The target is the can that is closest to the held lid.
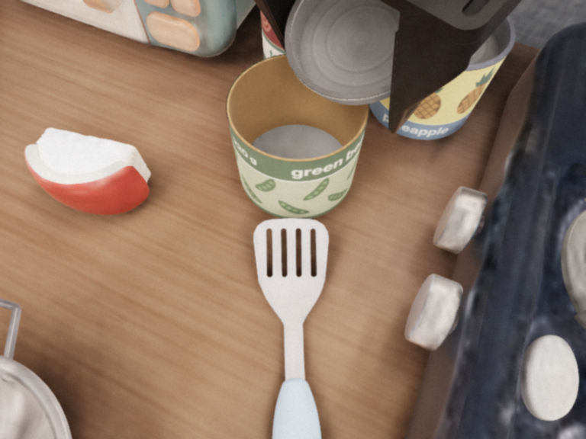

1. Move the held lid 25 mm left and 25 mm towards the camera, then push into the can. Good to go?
No. Swing the held lid's back end 14.8 deg right and 19.8 deg away from the camera, pivoting on its lower end. Then make that move, and push it straight in.
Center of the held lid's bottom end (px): (362, 41)
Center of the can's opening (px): (297, 103)
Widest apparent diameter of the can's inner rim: 137 px
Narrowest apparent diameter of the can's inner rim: 103 px
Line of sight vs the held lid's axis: 34.5 deg
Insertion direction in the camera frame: [-0.01, 0.45, 0.89]
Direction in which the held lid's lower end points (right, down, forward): [0.29, 0.15, 0.95]
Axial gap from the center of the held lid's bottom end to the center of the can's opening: 15 mm
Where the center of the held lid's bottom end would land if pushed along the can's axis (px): (356, 69)
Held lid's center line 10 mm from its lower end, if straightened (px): (366, 19)
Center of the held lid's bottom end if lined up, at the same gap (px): (298, 76)
